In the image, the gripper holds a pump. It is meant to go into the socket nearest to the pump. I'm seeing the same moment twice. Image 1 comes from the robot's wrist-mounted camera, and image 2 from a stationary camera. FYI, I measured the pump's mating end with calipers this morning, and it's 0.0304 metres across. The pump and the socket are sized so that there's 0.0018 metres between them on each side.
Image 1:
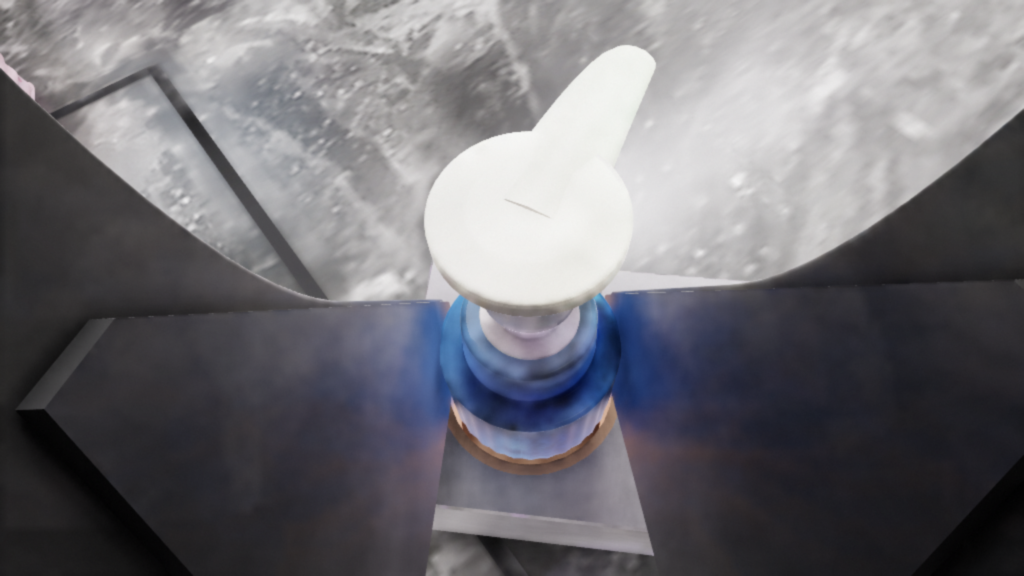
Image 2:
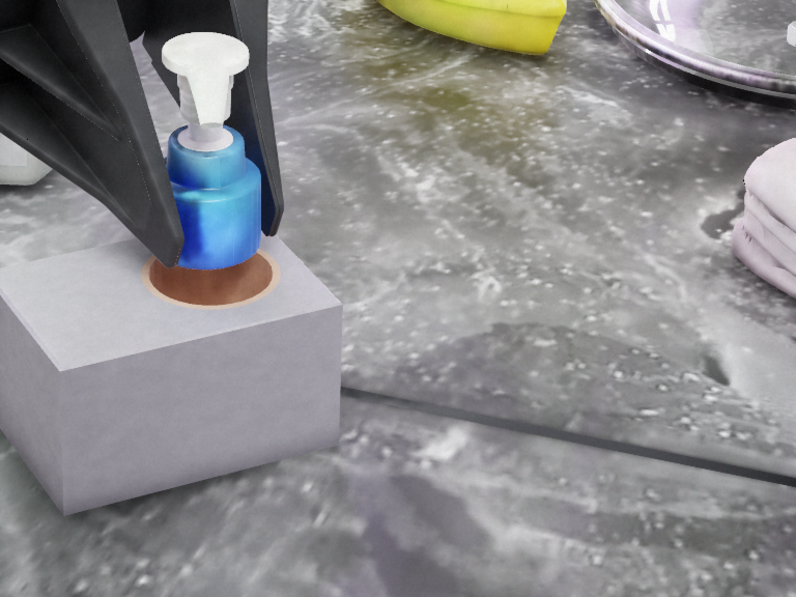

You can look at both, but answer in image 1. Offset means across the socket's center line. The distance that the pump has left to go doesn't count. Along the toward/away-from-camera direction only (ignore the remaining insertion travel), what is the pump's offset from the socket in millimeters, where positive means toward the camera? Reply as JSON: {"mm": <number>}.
{"mm": 2.9}
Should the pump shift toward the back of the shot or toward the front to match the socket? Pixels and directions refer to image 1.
Toward the back
